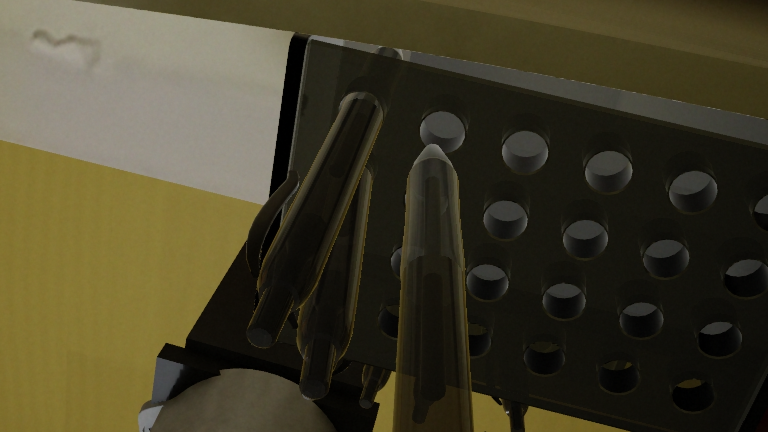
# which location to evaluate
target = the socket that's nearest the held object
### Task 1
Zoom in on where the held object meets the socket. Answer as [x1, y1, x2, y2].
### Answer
[350, 50, 520, 220]
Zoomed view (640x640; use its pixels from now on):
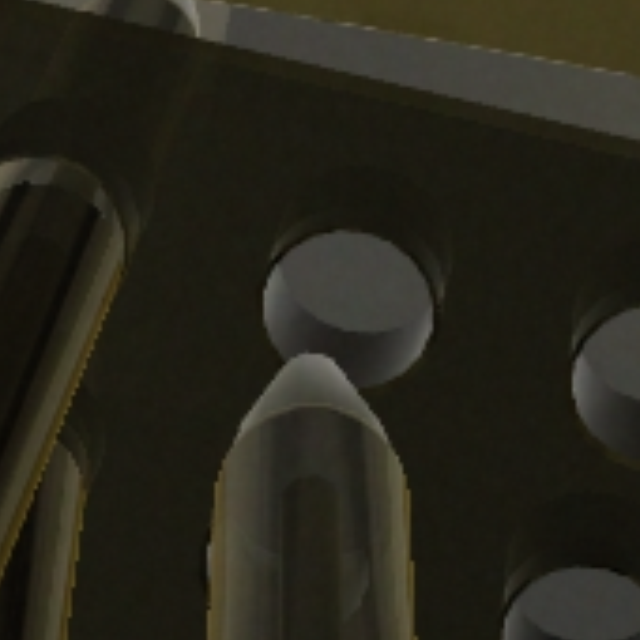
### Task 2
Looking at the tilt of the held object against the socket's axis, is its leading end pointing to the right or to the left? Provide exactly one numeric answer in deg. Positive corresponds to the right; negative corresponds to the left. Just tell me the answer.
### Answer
-6.2
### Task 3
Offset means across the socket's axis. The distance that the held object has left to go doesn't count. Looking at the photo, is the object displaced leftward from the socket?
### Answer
Yes
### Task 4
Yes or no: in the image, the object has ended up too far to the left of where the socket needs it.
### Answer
Yes
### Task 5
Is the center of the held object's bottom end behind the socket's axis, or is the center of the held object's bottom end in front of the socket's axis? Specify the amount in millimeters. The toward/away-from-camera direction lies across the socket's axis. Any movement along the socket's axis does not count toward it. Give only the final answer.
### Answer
In front, 3.6 mm
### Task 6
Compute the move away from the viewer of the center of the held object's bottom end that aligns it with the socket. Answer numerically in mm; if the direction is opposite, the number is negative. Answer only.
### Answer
3.6
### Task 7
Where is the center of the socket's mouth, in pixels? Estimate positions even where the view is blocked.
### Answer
[347, 312]
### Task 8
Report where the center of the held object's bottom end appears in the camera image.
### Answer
[310, 376]
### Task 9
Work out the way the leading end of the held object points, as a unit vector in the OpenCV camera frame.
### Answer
[0.05, -0.46, 0.89]
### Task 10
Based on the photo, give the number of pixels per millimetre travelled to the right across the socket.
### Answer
15.6
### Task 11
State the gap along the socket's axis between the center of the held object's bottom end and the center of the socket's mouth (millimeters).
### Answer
19.5 mm
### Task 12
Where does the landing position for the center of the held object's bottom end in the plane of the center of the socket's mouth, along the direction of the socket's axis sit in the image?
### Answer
[343, 257]
